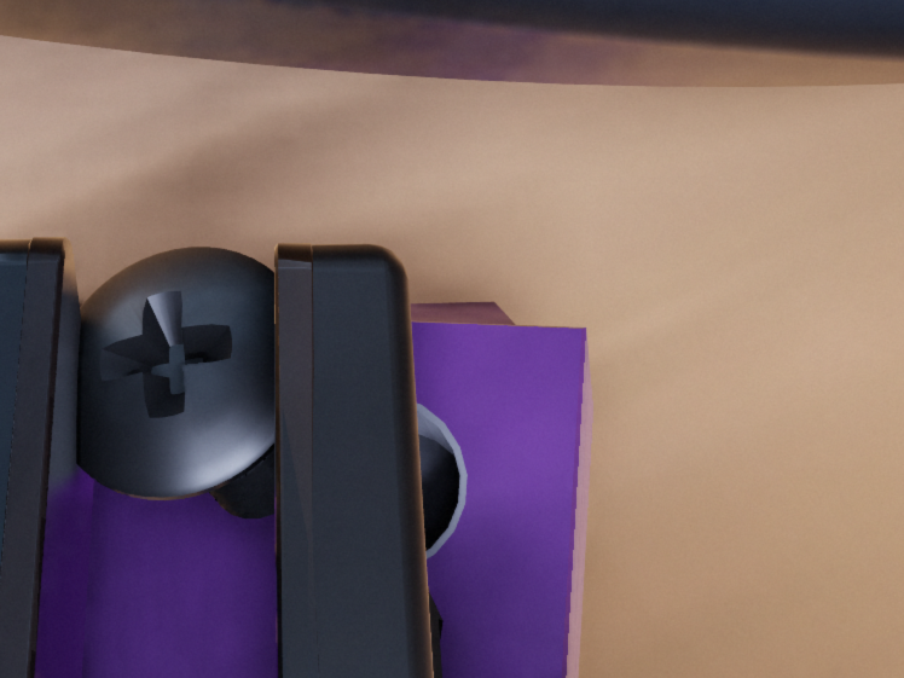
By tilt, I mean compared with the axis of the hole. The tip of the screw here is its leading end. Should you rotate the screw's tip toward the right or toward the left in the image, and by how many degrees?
Toward the left, 6.2°
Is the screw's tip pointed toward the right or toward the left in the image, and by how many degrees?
Toward the right, 6.2°
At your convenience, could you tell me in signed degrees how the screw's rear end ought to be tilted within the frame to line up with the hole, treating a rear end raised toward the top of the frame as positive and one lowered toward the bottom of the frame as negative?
-13.4°
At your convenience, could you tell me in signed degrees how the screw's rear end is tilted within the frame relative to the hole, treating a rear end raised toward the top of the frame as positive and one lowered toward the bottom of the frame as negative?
+13.4°
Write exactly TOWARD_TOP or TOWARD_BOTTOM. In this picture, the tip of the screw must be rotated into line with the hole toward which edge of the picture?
TOWARD_TOP
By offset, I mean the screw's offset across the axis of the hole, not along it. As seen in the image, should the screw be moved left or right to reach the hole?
Right
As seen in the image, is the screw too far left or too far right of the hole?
Too far left
